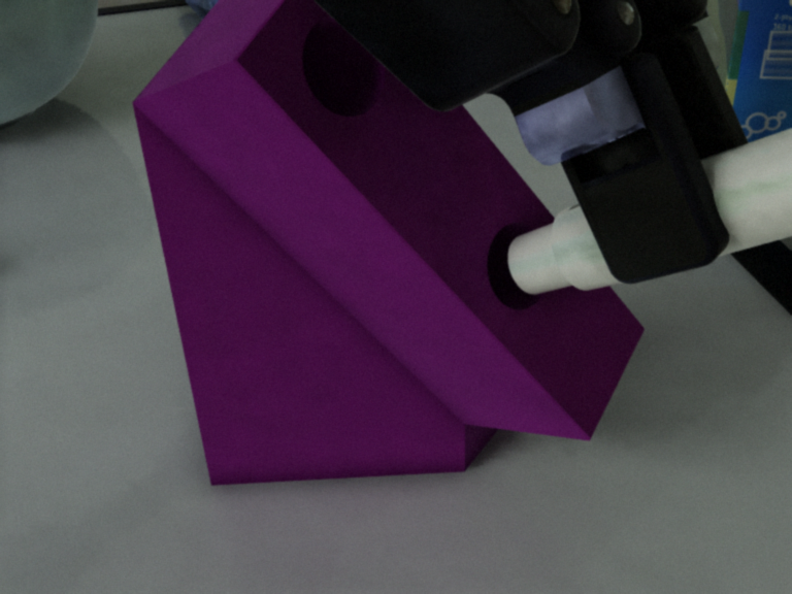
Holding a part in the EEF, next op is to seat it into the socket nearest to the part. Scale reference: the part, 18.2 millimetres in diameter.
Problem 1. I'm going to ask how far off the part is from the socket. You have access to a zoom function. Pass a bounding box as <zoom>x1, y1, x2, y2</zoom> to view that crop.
<zoom>390, 130, 770, 510</zoom>
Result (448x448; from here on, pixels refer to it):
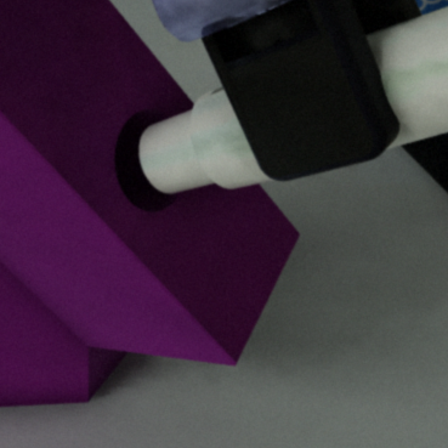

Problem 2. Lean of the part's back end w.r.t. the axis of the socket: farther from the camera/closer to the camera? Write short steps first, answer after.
If it were straight, the part would be seen about 46° from end-on
It's seen about 53° from end-on
Its back end leans 53 - 46 = 7° farther from the camera, so its leading end points closer to the camera
So: Farther

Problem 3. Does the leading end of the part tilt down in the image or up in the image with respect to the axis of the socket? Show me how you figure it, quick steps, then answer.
Leading end at (159, 159)
50 mm back along its center line: (409, 82)
If it were straight, that would be at (399, 147)
The difference has a component of 65.8 px up in the image
At about 6.59 px/mm, that's 65.8 / 6.59 = 10.0 mm
Its back end leans asin(10.0 / 50) = 12° that way, so its leading end points down in the image
So: Down
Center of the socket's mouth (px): (152, 160)
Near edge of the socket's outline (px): (114, 162)
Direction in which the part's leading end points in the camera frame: [-0.67, 0.22, 0.71]
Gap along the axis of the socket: 2.3 mm
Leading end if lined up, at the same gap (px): (161, 160)
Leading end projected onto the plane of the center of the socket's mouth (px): (150, 160)
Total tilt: 13°
